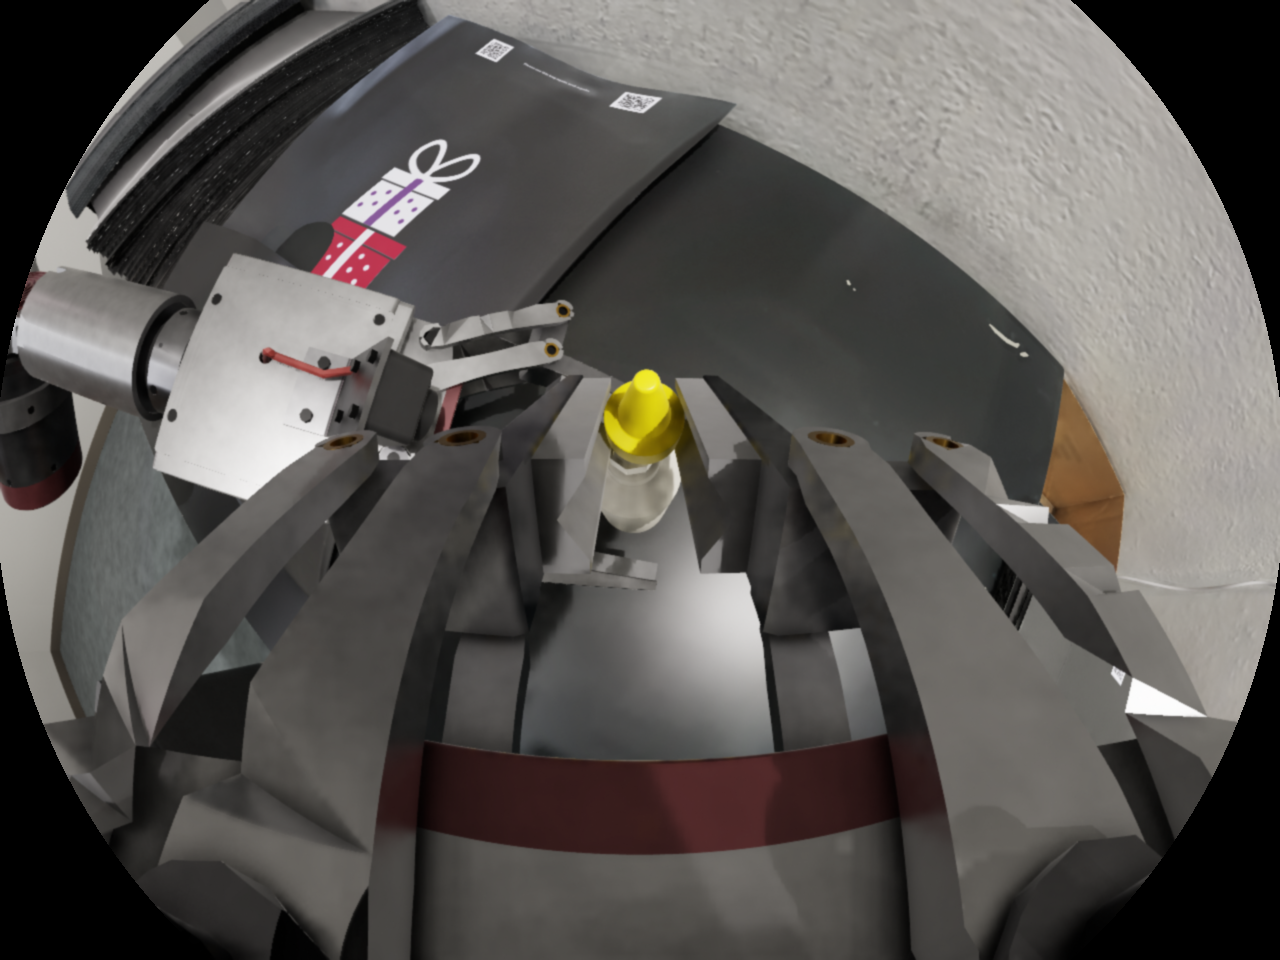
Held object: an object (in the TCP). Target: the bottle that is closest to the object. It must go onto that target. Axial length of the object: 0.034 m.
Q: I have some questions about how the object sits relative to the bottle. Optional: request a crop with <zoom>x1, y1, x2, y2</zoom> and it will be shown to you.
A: <zoom>560, 370, 700, 510</zoom>
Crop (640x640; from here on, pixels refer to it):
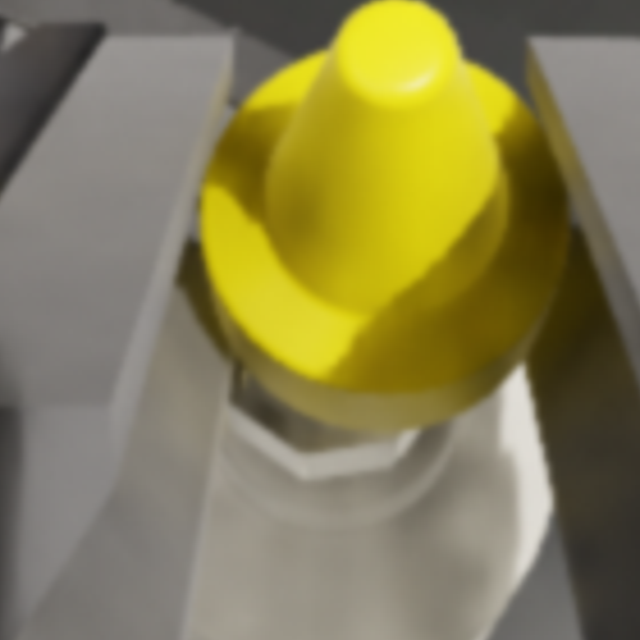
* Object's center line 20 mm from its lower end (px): (389, 155)
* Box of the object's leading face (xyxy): [211, 110, 550, 435]
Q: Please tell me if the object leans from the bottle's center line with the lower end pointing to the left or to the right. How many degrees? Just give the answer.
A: 0°
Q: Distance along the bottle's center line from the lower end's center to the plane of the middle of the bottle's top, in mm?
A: Unclear from nearly end-on: probably 0 to 11 mm. A side view would help.
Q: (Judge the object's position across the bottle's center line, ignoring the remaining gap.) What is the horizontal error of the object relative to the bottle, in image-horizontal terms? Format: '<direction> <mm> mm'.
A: right 2.9 mm
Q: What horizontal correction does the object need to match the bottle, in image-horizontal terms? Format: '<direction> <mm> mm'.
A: left 2.9 mm
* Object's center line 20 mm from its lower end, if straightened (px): (389, 153)
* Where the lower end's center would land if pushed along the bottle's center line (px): (378, 307)
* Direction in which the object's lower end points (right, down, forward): [-0.01, 0.17, 0.99]
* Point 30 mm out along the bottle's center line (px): (328, 177)
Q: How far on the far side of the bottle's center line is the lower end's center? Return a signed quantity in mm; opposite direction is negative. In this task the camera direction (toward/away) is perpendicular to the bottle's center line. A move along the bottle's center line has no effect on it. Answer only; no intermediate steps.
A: 1.9
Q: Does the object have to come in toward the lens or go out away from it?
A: in
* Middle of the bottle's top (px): (330, 335)
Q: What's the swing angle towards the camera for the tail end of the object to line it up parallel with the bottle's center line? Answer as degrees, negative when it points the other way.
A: 0
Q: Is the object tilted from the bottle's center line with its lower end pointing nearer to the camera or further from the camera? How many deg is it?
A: 0°
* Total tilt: 0°
